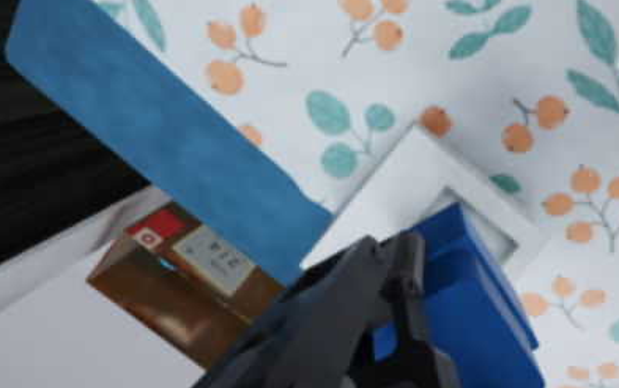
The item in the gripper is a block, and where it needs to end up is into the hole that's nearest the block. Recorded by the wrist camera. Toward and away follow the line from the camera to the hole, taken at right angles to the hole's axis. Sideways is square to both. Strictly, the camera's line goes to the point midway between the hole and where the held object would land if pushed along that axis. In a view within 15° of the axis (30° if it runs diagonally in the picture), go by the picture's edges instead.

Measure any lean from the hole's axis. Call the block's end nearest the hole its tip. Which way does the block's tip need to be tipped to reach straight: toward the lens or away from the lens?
Away from the lens, by 8°.
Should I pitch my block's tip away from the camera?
Yes.
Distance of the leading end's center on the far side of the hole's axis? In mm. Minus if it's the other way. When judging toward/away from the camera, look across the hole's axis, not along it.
-7.5
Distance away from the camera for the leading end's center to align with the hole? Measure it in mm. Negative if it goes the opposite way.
7.5
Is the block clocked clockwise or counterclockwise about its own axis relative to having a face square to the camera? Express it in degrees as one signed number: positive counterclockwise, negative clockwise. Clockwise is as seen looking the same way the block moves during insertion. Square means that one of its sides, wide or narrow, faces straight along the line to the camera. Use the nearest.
28
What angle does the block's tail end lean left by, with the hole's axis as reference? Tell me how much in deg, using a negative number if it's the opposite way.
9
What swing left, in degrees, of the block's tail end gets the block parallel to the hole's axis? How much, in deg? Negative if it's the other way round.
-9
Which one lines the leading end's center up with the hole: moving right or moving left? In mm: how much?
14.0 mm right
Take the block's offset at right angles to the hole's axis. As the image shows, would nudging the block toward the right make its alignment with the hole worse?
No
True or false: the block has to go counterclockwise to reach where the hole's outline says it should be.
True.
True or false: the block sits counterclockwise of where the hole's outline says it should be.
False.
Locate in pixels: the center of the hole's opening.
x=452, y=253
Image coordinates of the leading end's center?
x=436, y=276
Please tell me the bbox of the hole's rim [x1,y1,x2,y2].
[382, 184, 520, 319]
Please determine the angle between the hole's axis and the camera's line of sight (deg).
22
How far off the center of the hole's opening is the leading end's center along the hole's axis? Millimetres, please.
Unclear from this far: about 20 to 43 mm. A closer look would help.
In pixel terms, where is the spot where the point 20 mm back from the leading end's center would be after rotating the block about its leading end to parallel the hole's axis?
x=442, y=293
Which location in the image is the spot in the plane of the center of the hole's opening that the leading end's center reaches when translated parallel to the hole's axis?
x=428, y=251
